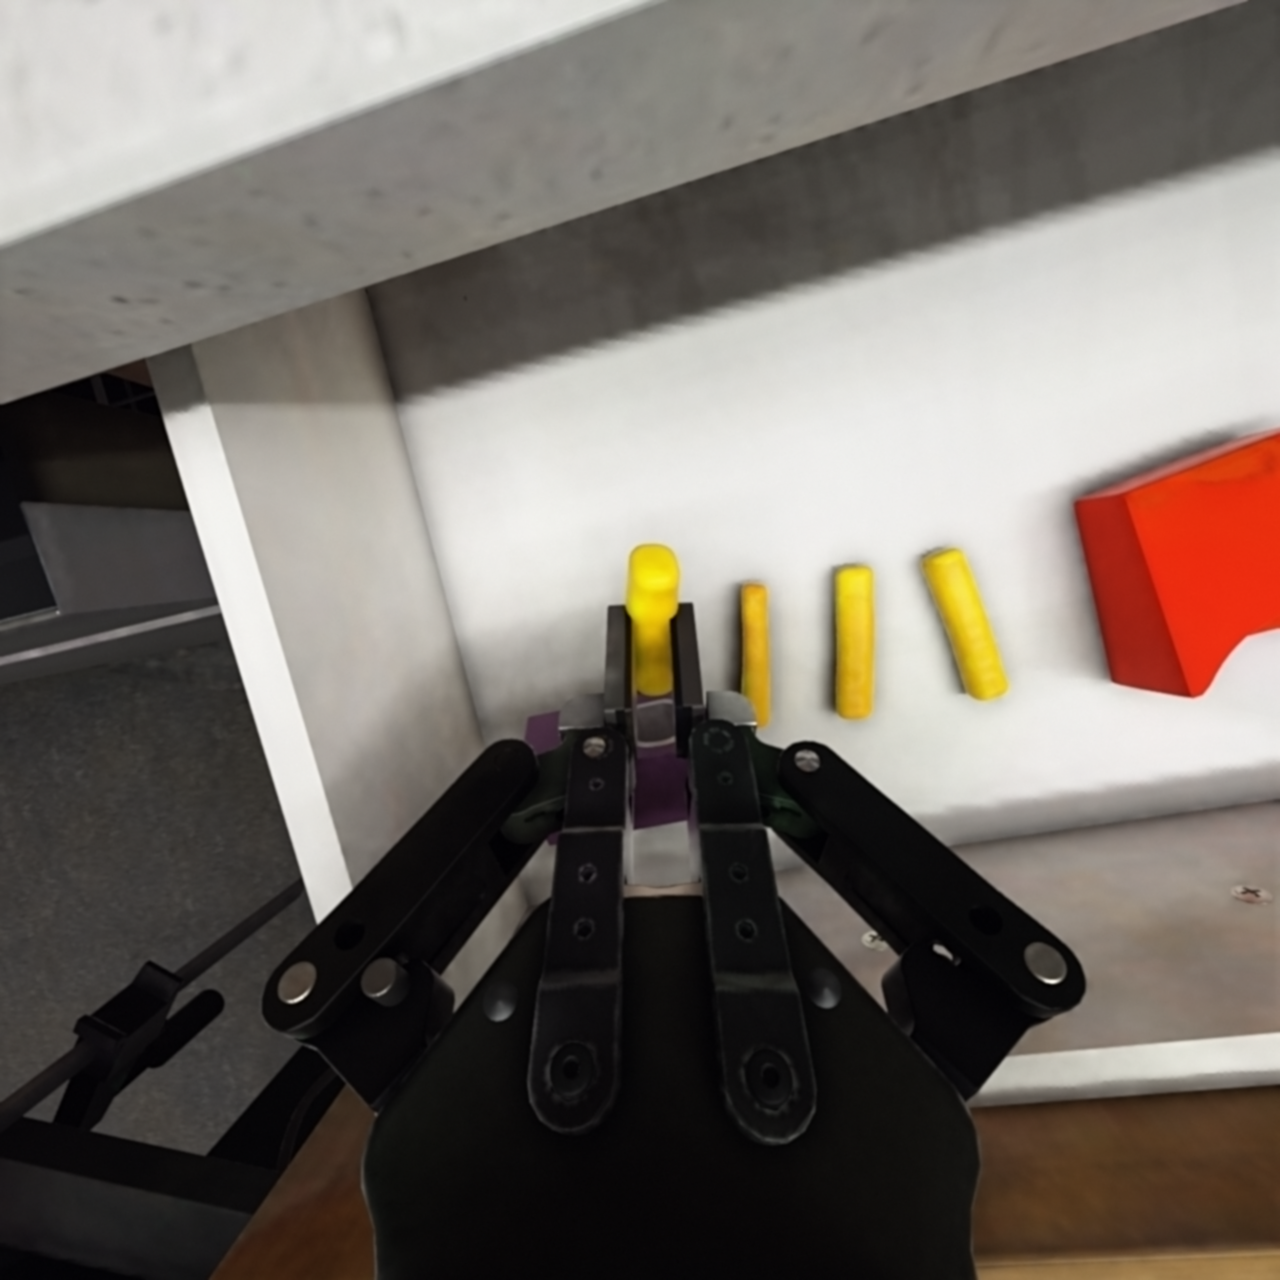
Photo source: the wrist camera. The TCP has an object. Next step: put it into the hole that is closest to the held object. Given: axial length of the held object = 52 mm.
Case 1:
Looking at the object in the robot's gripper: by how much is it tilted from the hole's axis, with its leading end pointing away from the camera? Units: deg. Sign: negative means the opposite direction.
18
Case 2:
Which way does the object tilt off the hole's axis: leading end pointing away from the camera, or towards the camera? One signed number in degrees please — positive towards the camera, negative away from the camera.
-18
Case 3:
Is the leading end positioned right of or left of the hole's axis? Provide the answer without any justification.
right
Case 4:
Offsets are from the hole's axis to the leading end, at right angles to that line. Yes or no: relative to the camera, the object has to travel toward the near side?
Yes
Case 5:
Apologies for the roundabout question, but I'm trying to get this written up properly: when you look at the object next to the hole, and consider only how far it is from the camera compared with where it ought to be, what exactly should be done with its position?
Move it closer to the camera
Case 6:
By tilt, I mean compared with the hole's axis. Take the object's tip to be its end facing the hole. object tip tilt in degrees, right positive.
-9
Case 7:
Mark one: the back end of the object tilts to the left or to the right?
right
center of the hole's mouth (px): (655, 721)
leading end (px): (652, 680)
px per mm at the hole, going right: 3.1
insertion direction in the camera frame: [0.22, 0.79, 0.57]
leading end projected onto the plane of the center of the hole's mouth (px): (662, 714)
